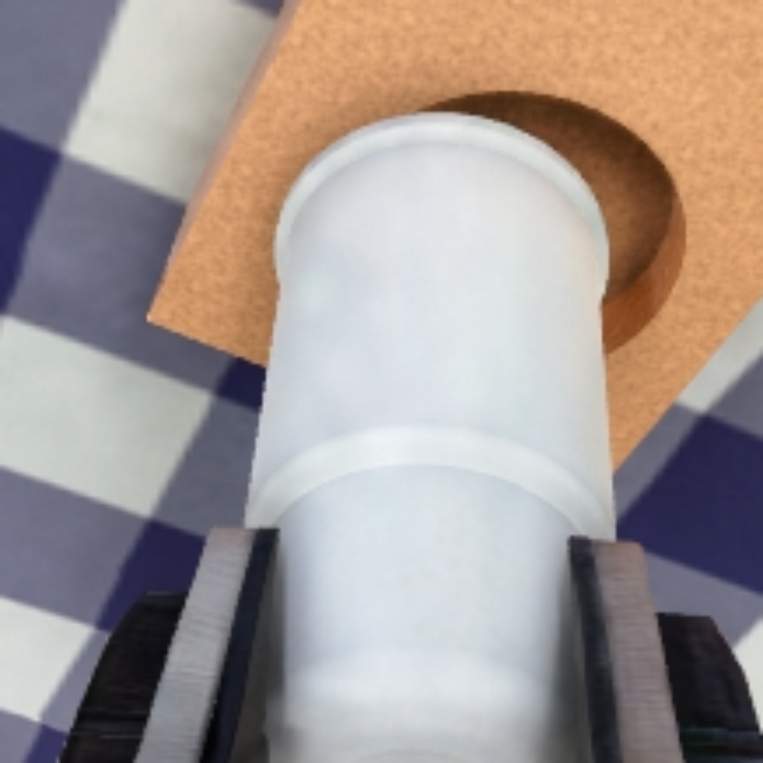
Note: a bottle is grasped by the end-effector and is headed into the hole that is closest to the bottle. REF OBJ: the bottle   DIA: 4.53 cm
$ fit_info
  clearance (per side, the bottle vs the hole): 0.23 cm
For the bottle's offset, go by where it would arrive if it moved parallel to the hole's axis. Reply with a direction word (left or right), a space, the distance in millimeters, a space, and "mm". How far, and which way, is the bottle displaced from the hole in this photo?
left 8.8 mm
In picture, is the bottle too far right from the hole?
No
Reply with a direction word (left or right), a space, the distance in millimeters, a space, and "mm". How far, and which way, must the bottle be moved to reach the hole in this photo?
right 8.8 mm
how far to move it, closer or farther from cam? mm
farther, 1.0 mm
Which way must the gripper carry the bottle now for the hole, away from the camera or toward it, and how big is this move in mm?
Away from the camera, 1.0 mm.
